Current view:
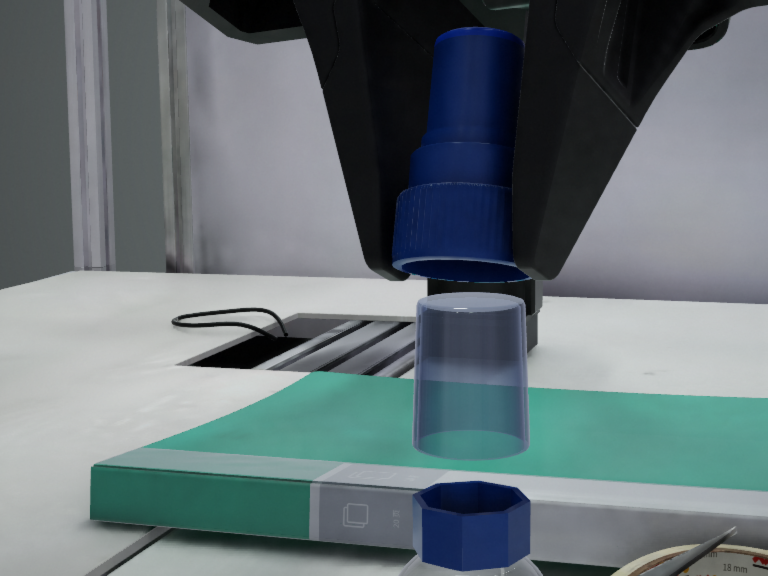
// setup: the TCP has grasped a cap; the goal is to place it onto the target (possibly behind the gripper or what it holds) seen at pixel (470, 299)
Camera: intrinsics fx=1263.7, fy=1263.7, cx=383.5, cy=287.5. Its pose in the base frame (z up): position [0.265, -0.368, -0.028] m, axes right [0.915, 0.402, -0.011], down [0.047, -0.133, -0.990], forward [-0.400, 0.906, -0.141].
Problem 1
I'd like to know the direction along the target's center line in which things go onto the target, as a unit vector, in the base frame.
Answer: [0.00, 0.00, -1.00]

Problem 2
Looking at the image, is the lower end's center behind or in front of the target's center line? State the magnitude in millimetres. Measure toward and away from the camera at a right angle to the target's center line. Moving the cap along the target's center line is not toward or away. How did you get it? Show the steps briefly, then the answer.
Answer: Lower end at [466, 271], target at [470, 299]
Gap along the axis ≈ 5.5 mm
Pushed straight on, it lands at [466, 300]
Its miss has a component of 1.1 px toward the viewer
Scale that way ≈ 0.8 px/mm
Offset = 1.1 / 0.8 = 1.4 mm
Answer: 1.4 mm in front

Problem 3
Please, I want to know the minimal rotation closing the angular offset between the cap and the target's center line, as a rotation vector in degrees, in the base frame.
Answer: [17, 2, 0]

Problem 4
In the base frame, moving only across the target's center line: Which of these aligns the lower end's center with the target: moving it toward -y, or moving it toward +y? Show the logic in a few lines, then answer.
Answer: Move to the right ≈ 0.9 mm, along [0.94, 0.34, 0.00]
Move away from the viewer ≈ 1.4 mm, along [-0.34, 0.94, 0.00]
y: 0.9 × 0.34 + 1.4 × 0.94 = 1.6 mm
Answer: +y

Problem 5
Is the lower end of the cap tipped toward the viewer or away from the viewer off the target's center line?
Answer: Toward

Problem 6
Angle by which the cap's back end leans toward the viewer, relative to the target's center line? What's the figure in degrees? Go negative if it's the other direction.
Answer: -17

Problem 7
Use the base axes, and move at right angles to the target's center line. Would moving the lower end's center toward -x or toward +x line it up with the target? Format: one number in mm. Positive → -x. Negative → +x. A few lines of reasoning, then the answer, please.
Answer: Move to the right ≈ 0.9 mm, along [0.94, 0.34, 0.00]
Move away from the viewer ≈ 1.4 mm, along [-0.34, 0.94, 0.00]
x: 0.9 × 0.94 + 1.4 × -0.34 = 0.4 mm
Answer: -0.4
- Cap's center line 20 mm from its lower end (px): [472, 167]
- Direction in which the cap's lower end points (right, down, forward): [-0.07, 0.99, -0.15]
